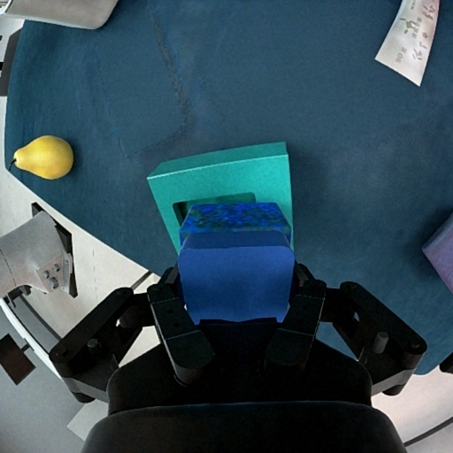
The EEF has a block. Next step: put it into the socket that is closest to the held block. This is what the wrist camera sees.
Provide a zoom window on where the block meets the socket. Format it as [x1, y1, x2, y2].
[130, 110, 360, 340]
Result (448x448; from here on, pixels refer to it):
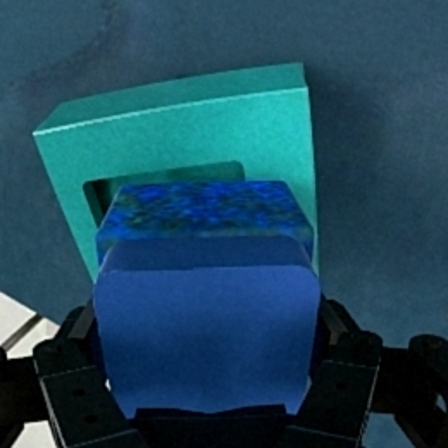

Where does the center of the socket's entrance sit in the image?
[175, 238]

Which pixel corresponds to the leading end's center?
[205, 258]

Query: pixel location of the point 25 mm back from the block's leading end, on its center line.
[206, 292]

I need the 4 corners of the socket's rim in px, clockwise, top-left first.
[80, 182], [242, 159], [260, 287], [125, 297]

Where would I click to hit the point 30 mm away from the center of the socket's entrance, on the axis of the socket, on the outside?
[165, 287]

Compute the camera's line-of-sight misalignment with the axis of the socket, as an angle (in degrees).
38

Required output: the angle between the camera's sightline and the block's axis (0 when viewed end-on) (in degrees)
28

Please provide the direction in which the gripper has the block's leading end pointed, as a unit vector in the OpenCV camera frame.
[0.02, -0.41, 0.91]

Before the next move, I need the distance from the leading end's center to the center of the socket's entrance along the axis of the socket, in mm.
11.3

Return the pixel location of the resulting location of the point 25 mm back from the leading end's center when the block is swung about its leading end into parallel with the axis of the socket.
[200, 303]

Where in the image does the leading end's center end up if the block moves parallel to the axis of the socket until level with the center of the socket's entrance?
[206, 241]

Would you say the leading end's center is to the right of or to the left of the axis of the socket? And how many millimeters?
13.2 mm right

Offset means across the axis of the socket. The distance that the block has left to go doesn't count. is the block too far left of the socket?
no

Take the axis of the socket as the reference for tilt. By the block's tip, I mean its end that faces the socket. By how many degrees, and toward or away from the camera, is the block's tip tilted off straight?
12 degrees, away from the camera.

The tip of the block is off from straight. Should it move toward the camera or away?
toward

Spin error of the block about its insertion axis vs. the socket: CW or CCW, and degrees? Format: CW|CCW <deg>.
CW 9

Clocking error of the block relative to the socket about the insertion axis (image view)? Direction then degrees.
CW 9 deg

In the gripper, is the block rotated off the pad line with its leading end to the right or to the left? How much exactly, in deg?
0°
